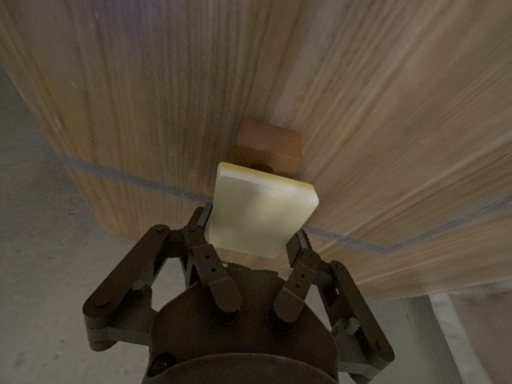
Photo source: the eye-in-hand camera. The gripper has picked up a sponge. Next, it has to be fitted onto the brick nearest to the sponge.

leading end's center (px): [252, 212]
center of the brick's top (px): [255, 193]
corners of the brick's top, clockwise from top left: [235, 142], [303, 160], [267, 225], [222, 215]
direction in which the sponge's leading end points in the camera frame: [0.10, -0.73, 0.68]
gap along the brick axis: 0.015 m
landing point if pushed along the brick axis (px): [254, 199]

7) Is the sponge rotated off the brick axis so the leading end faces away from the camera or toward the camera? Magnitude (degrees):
away, 2.5 deg

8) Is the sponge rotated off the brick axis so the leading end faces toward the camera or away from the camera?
away

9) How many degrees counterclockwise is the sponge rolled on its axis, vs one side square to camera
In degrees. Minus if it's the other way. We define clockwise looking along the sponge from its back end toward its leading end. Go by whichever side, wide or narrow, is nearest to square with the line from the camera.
-8.5

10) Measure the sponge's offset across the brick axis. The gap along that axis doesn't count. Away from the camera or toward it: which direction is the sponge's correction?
Toward the camera.

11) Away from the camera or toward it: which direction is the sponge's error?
Away from the camera.
